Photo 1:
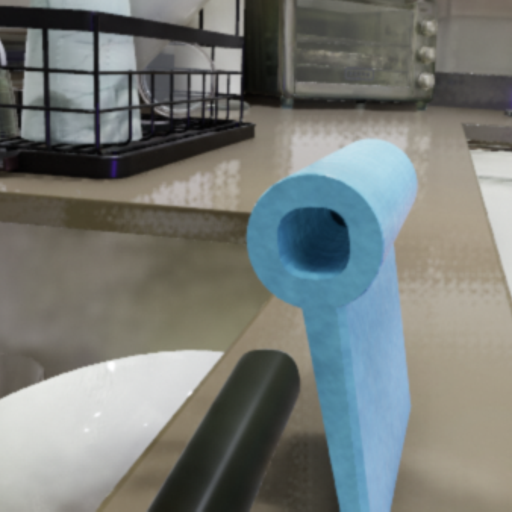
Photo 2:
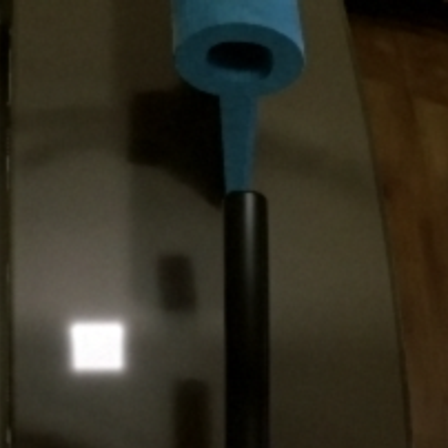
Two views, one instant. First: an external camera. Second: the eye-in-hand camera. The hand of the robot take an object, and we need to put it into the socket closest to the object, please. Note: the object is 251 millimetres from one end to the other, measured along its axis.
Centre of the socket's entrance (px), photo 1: (313, 243)
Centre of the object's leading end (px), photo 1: (272, 371)
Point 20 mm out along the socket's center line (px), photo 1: (276, 280)
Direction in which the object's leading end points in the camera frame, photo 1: [0.16, -0.29, 0.94]
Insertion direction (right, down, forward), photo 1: [0.16, -0.16, 0.97]
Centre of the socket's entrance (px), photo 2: (239, 62)
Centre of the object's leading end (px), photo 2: (244, 195)
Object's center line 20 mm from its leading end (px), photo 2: (246, 293)
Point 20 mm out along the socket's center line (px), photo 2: (245, 139)
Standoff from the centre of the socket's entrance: 0.0262 m
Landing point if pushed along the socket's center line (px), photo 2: (238, 93)
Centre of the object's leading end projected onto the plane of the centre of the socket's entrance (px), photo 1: (320, 301)
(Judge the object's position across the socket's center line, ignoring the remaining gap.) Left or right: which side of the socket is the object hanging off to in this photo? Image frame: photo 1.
right
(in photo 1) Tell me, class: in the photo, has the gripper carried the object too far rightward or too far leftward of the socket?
It has carried it too far rightward.
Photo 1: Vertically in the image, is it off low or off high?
Low
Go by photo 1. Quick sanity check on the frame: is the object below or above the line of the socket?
Below
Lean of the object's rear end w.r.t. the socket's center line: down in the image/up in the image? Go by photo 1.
Down
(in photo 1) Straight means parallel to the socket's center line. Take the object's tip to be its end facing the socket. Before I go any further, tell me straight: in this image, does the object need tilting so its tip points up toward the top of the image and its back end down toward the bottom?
No
